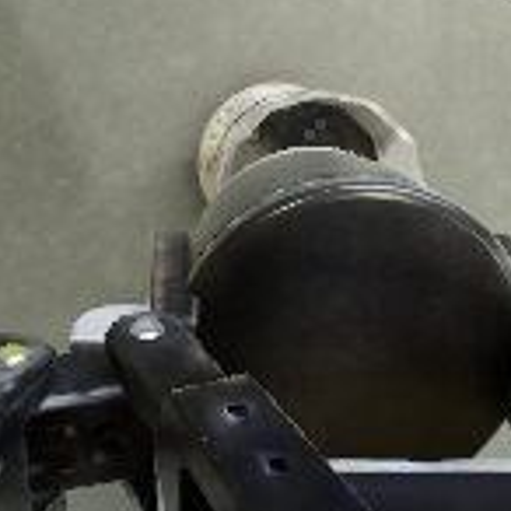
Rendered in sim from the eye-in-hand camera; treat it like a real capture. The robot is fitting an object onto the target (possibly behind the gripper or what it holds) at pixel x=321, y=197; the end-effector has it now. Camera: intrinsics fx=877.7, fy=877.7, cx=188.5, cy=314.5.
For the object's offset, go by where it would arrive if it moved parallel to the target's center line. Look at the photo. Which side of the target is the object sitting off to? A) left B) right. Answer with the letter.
A
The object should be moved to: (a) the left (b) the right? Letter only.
b
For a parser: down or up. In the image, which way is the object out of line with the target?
down
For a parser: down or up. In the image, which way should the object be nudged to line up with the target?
up
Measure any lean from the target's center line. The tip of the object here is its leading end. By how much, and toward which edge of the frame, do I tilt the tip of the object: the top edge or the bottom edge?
9.0° toward the bottom edge
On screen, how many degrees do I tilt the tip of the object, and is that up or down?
9.0°, down
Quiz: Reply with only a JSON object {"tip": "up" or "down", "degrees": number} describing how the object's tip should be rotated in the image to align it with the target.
{"tip": "down", "degrees": 9.0}
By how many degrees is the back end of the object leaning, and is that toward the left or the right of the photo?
1.9°, toward the right.
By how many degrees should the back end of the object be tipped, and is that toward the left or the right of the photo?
1.9°, toward the left.
